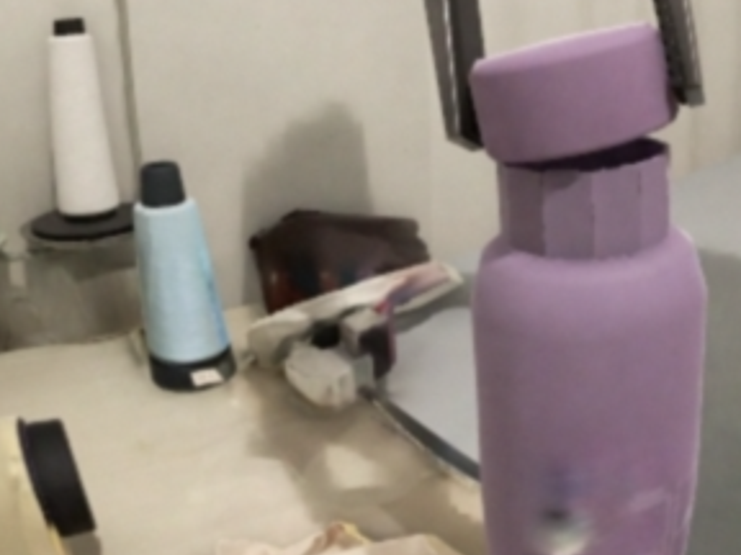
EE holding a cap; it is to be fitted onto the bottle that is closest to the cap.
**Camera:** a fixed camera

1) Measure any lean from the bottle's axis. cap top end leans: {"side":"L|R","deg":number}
{"side":"L","deg":9.0}
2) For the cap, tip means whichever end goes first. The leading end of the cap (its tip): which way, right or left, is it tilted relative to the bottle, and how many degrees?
Right, 9.0°
